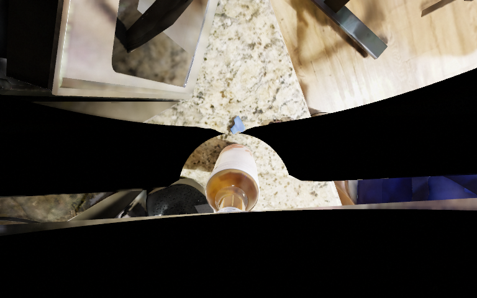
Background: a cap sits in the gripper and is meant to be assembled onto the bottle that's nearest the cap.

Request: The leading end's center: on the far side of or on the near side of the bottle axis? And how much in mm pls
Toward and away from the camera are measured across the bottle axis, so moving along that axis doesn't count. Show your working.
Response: Leading end at (230, 222), bottle at (231, 217)
Gap along the axis ≈ 15.5 mm
Pushed straight on, it lands at (231, 213)
Its miss has a component of 4.4 px to the near side
Scale that way ≈ 0.97 px/mm
Offset = 4.4 / 0.97 = 4.5 mm
Answer: near side, 4.5 mm

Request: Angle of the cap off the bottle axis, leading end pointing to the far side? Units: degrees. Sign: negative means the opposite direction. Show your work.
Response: Leading end at (230, 222)
10 mm back along its center line: (229, 229)
If it were straight, that would be at (230, 229)
The difference has a component of 0.4 px to the far side
At about 1.09 px/mm, that's 0.4 / 1.09 = 0.4 mm
Its rear end leans asin(0.4 / 10) = 2° that way, so its leading end points to the near side
Answer: -2
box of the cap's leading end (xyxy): [213, 206, 248, 237]
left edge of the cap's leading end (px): (212, 220)
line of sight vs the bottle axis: 31°
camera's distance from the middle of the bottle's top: 20.9 cm
